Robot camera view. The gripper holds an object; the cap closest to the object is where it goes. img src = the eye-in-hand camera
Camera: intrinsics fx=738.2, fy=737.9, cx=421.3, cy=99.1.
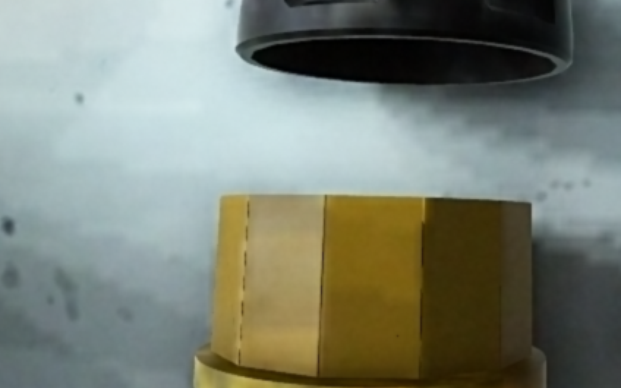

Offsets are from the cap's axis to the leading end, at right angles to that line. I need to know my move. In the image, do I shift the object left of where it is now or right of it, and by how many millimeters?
Right of it, 3.4 mm
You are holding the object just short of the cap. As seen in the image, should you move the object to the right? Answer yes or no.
Yes
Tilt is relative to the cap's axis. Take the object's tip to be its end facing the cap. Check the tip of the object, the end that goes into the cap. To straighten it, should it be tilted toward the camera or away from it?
Toward the camera
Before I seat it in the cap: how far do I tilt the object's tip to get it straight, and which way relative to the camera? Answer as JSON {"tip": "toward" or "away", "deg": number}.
{"tip": "toward", "deg": 3}
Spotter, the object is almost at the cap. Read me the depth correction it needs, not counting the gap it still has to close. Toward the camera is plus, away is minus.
-2.6 mm
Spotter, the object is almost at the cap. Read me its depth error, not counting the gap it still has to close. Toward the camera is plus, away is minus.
+2.6 mm
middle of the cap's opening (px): (404, 65)
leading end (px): (378, 199)
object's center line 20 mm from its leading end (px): (374, 336)
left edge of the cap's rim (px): (252, 60)
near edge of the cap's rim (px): (407, 38)
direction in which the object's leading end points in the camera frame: [0.02, -0.99, 0.16]
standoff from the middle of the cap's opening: 21.1 mm
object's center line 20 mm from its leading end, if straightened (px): (373, 334)
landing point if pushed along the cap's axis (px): (382, 62)
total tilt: 3°
